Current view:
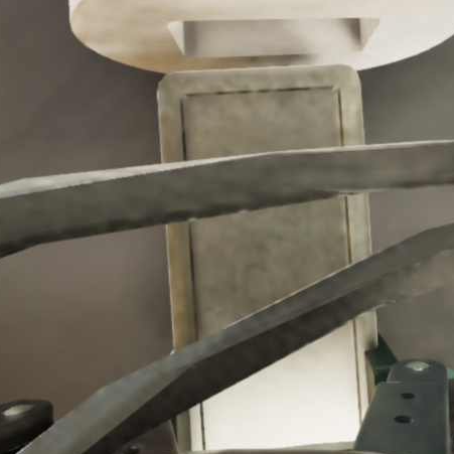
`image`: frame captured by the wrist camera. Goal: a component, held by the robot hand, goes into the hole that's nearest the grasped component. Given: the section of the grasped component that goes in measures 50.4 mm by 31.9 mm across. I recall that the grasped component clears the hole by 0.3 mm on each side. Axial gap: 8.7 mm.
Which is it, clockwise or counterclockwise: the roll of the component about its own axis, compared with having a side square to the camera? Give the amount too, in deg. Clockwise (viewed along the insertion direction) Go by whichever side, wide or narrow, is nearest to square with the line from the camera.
0.2° clockwise
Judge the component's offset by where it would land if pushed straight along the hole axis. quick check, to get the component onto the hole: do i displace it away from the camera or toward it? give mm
toward the camera, 5 mm
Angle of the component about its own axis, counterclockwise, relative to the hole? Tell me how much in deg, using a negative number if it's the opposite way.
-0.1
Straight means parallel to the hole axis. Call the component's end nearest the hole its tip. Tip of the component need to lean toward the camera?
No
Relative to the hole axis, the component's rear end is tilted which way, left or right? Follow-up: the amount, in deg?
1.1° right
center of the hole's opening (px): (275, 39)
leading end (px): (260, 77)
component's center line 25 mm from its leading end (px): (266, 169)
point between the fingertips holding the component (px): (280, 370)
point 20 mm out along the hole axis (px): (279, 114)
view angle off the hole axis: 73.4°
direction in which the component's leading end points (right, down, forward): [-0.07, -1.00, 0.01]
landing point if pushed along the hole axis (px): (258, 45)
